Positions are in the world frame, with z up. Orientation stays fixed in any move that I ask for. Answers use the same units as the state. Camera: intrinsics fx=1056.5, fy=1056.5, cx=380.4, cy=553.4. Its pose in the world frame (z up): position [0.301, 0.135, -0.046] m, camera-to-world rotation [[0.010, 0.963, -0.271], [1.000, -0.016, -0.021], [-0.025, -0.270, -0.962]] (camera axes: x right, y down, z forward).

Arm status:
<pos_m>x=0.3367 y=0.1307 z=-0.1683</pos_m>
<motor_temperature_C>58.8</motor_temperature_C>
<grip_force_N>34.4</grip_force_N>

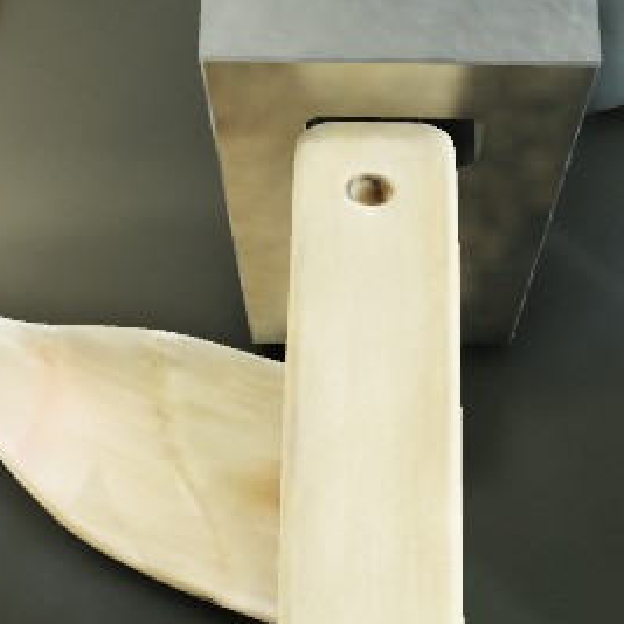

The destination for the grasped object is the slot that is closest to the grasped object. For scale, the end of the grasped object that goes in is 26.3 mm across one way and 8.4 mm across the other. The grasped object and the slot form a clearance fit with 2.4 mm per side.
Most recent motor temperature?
58.8 C

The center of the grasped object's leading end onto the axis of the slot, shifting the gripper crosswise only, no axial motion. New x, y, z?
x=0.3367 y=0.1334 z=-0.1735
